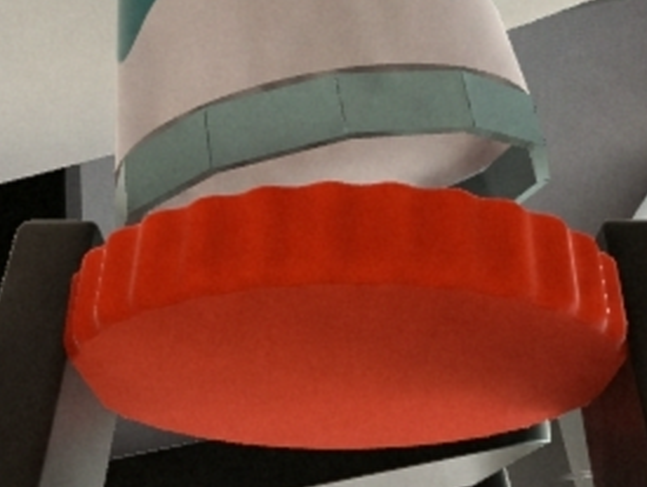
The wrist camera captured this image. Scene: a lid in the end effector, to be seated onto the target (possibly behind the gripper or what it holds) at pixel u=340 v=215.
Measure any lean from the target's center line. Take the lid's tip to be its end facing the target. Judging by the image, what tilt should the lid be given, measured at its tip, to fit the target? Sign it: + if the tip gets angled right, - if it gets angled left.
-10°
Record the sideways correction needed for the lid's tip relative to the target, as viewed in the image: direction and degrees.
Left, 10°
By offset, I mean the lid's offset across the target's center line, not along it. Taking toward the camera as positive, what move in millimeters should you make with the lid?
-4 mm
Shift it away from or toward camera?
Away
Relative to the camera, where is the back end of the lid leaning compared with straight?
Toward the camera
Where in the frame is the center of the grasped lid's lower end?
(348, 302)
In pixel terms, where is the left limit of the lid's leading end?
(83, 311)
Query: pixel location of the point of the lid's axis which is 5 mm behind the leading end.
(348, 354)
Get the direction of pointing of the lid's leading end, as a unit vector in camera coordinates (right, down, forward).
[-0.02, -0.81, 0.58]
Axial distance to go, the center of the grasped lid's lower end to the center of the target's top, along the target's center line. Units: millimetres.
10 mm
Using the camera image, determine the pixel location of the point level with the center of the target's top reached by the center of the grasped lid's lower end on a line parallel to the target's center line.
(331, 207)
